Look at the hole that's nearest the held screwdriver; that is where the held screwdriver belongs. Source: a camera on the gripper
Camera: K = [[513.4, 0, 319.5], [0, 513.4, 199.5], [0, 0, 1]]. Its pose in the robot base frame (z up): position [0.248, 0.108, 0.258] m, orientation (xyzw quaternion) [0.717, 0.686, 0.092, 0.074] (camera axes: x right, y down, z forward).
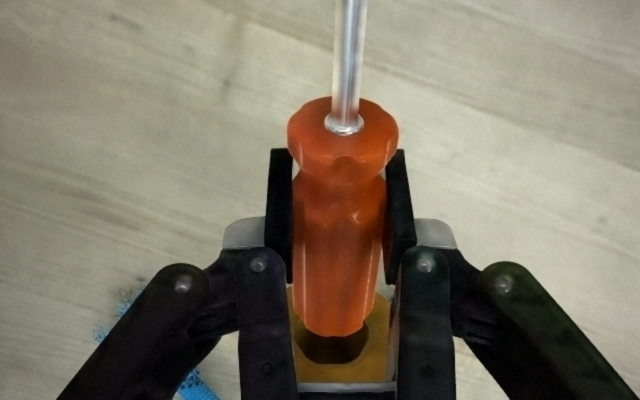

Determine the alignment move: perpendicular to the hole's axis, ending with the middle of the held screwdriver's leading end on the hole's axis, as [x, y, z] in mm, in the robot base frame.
[-1.2, 0.2, -2.6]

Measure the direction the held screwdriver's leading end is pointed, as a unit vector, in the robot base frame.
[0.86, -0.03, -0.51]

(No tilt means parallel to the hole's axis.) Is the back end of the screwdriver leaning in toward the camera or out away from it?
toward

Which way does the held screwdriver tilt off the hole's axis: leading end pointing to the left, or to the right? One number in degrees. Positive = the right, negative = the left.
0

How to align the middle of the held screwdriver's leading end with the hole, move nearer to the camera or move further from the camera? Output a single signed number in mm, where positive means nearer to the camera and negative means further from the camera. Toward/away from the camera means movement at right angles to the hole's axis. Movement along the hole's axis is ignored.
-2.8

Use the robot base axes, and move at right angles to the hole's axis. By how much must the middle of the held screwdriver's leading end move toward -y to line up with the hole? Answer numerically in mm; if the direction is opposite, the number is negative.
-0.2

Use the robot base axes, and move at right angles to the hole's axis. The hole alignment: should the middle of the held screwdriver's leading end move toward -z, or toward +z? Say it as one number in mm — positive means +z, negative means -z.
-2.6
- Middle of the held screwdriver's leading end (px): (332, 307)
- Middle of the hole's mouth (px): (331, 332)
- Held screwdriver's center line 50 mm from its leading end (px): (338, 215)
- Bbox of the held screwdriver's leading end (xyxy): [297, 279, 367, 338]
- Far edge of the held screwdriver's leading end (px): (334, 279)
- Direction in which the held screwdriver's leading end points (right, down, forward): [-0.02, 0.72, 0.70]
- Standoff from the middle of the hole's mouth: 18.6 mm
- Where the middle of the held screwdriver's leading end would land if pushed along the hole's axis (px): (330, 338)
